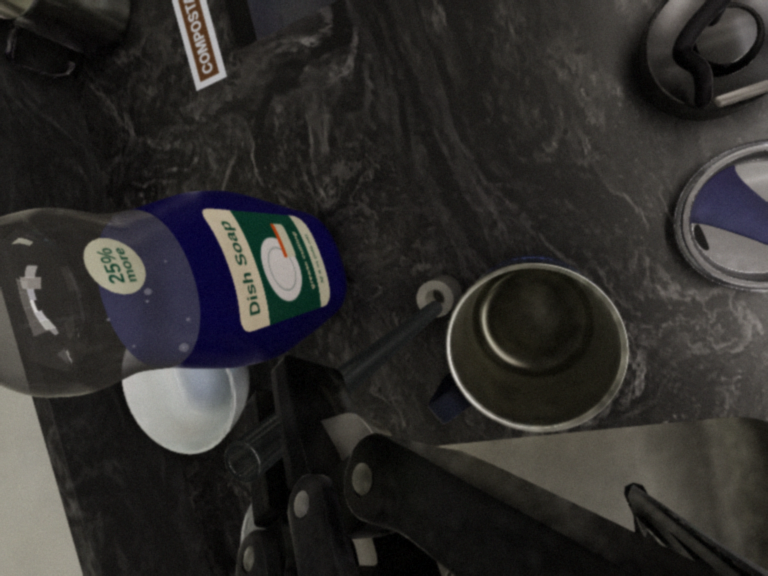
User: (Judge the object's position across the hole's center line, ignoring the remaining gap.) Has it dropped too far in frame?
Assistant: Yes
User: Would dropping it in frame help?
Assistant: No
